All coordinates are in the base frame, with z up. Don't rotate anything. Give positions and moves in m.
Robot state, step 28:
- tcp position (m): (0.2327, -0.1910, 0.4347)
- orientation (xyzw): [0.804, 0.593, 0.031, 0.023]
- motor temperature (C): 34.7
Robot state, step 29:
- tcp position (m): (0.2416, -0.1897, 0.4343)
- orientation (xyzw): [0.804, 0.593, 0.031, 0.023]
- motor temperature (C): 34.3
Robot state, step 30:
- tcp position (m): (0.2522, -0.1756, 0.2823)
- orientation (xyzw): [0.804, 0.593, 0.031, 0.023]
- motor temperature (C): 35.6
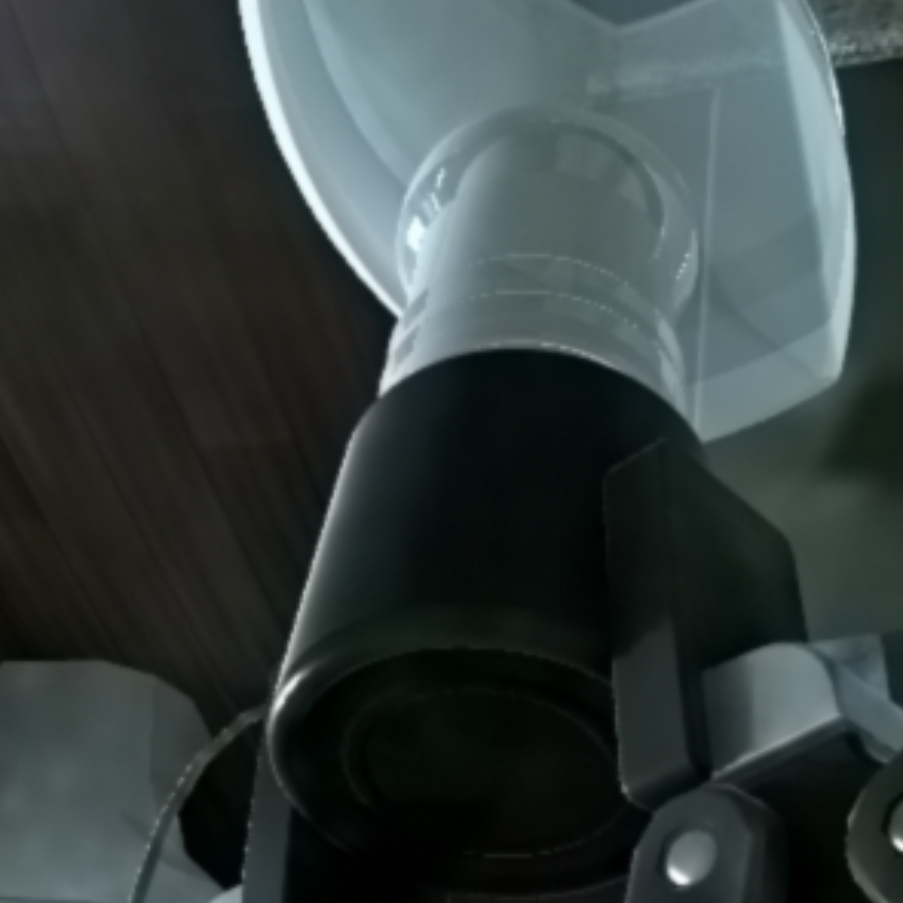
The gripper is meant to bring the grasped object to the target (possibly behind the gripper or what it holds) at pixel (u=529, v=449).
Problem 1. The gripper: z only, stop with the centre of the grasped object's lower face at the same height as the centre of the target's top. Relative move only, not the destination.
(0.0000, 0.0000, -0.0093)
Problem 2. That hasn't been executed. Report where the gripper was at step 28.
(0.2327, -0.1910, 0.4347)
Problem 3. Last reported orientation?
[0.804, 0.593, 0.031, 0.023]
